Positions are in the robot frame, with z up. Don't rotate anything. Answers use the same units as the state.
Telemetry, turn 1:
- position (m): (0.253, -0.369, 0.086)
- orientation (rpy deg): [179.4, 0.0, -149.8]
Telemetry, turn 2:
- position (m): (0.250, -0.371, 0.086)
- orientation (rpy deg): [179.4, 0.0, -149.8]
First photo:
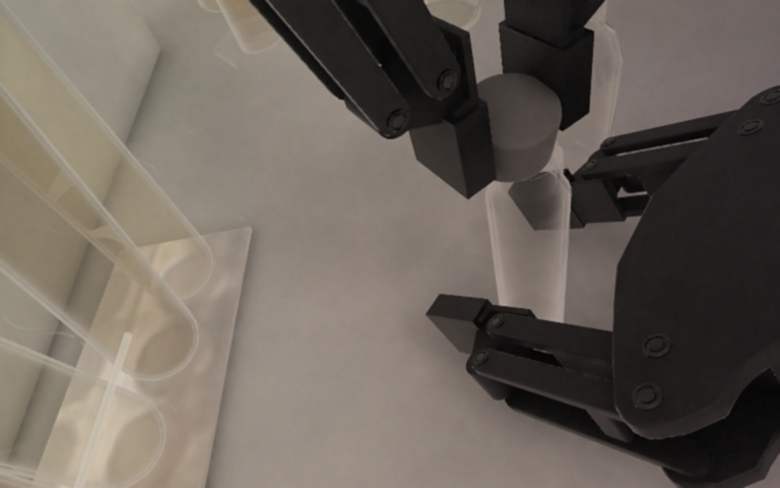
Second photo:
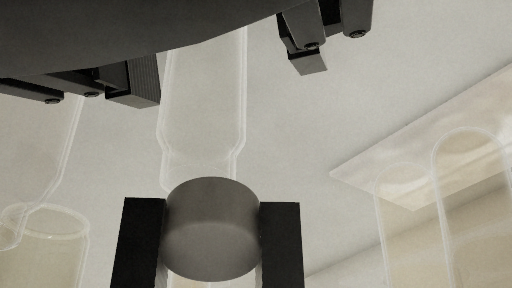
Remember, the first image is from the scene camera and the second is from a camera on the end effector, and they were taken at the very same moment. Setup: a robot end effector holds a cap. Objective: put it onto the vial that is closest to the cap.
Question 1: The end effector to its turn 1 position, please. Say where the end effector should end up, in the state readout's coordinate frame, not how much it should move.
(0.253, -0.369, 0.086)

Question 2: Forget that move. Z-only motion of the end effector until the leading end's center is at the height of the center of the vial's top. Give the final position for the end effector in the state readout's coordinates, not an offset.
(0.250, -0.371, 0.083)
